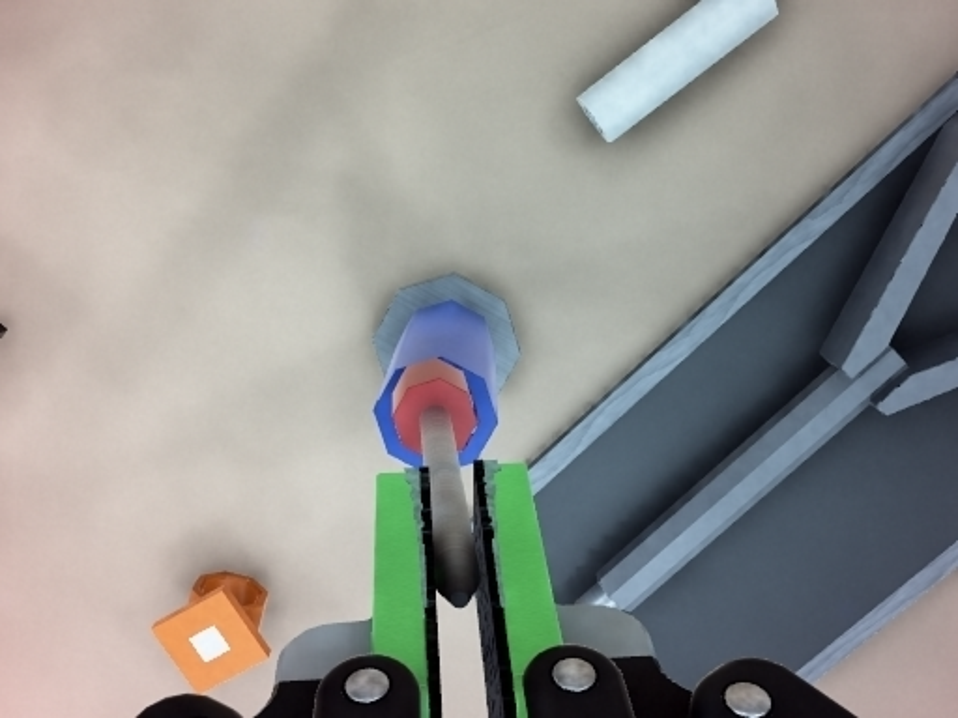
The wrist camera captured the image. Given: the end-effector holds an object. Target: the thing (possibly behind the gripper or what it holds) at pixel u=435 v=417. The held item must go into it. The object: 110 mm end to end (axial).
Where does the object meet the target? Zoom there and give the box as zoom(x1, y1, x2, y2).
zoom(240, 260, 540, 560)
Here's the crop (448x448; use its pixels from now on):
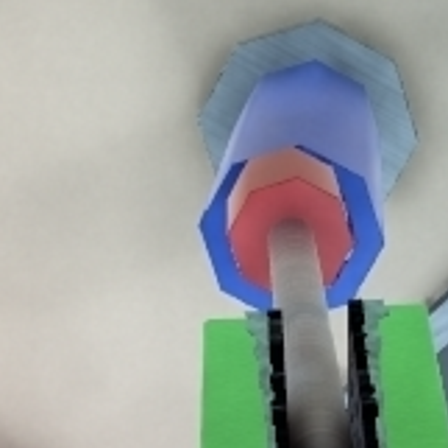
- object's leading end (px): (286, 203)
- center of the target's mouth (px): (291, 235)
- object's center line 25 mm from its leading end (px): (292, 247)
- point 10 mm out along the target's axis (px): (288, 253)
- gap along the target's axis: 10 mm
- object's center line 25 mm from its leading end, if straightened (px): (277, 250)
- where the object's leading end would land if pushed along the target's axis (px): (289, 187)

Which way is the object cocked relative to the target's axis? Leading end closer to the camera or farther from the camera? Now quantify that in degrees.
1.8° farther

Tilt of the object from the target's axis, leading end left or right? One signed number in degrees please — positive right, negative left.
-4.7

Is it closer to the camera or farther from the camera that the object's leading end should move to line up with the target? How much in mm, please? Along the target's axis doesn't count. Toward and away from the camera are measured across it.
8 mm farther

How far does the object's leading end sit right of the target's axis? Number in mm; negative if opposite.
-2
